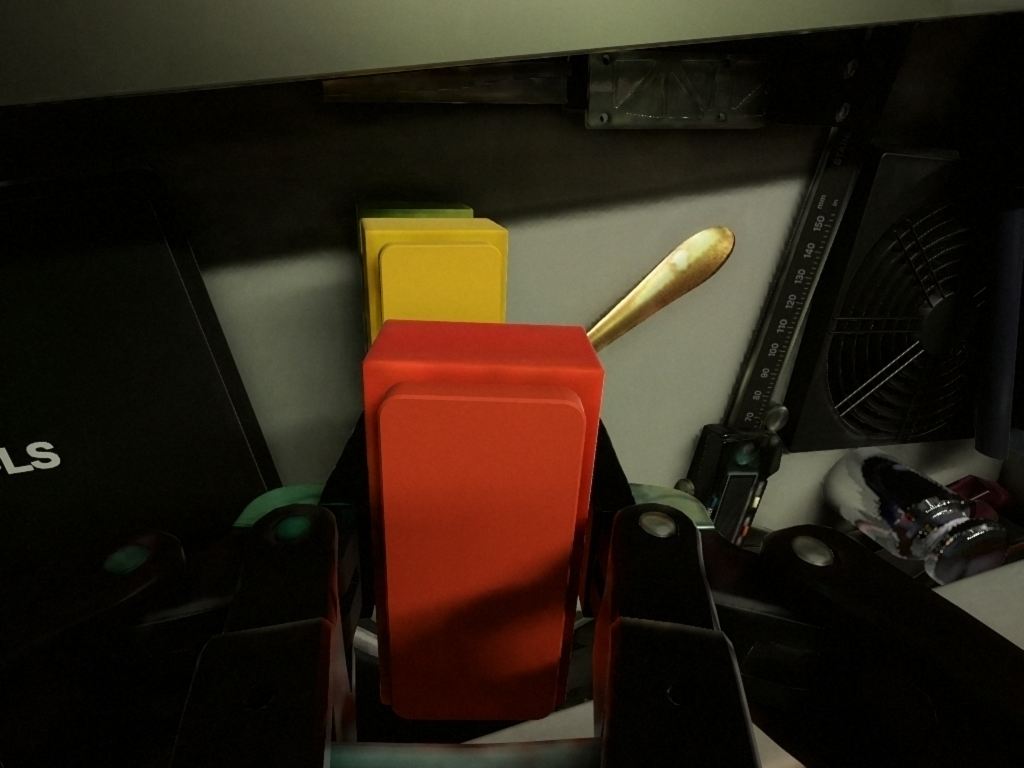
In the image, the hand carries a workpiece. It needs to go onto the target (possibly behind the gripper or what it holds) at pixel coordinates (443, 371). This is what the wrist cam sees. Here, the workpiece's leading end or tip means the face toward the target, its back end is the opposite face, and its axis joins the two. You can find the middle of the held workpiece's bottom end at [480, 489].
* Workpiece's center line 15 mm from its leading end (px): [478, 543]
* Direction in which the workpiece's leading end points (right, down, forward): [-0.03, -0.40, 0.92]
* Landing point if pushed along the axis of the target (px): [445, 401]
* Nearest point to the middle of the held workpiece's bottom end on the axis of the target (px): [478, 452]
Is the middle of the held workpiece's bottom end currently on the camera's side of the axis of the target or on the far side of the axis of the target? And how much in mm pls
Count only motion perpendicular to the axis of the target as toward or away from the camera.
7 mm to the far side
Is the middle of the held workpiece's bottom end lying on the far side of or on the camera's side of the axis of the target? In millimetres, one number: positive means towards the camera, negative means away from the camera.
-7
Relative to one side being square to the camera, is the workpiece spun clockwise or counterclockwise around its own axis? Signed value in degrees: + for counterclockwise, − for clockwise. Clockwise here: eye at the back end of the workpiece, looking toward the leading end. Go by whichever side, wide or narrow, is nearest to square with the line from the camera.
0
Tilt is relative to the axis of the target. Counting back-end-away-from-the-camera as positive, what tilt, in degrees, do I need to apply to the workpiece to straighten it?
5 degrees
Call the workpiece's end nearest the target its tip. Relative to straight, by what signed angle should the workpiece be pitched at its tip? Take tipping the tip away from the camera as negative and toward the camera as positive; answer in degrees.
+5°
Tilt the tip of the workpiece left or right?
Left
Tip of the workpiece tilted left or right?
Right
